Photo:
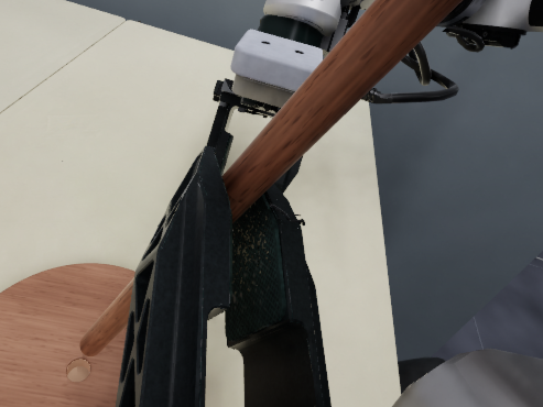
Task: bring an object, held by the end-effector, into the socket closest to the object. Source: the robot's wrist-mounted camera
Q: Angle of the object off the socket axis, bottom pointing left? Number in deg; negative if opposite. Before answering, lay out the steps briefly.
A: Bottom at (91, 344)
50 mm back along its center line: (123, 310)
If it were straight, that would be at (93, 288)
The difference has a component of 30.1 px right
At about 2.35 px/mm, that's 30.1 / 2.35 = 12.8 mm
Its rear end leans asin(12.8 / 50) = 15° that way, so its bottom points left
So: 15

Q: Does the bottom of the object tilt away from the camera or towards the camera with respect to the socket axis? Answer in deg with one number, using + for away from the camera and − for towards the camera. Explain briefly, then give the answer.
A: Bottom at (91, 344)
50 mm back along its center line: (123, 310)
If it were straight, that would be at (93, 288)
The difference has a component of 20.9 px towards the camera
At about 2.04 px/mm, that's 20.9 / 2.04 = 10.2 mm
Its rear end leans asin(10.2 / 50) = 12° that way, so its bottom points away from the camera
So: 12

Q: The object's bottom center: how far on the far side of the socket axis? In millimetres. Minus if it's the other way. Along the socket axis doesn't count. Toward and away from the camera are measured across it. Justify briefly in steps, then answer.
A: Bottom at (91, 344), socket at (78, 369)
Gap along the axis ≈ 33.1 mm
Pushed straight in, it lands at (90, 373)
Its miss has a component of 5.7 px towards the camera
Scale that way ≈ 1.83 px/mm
Offset = 5.7 / 1.83 = 3.1 mm
So: -3.1

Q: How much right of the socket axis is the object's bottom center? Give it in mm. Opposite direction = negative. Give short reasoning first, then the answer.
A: Bottom at (91, 344), socket at (78, 369)
Gap along the axis ≈ 33.1 mm
Pushed straight in, it lands at (90, 373)
Its miss has a component of 11.7 px right
Scale that way ≈ 1.88 px/mm
Offset = 11.7 / 1.88 = 6.2 mm
So: 6.2

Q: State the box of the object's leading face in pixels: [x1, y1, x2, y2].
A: [79, 332, 102, 357]

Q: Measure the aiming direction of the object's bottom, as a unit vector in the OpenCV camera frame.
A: [-0.48, 0.60, 0.64]
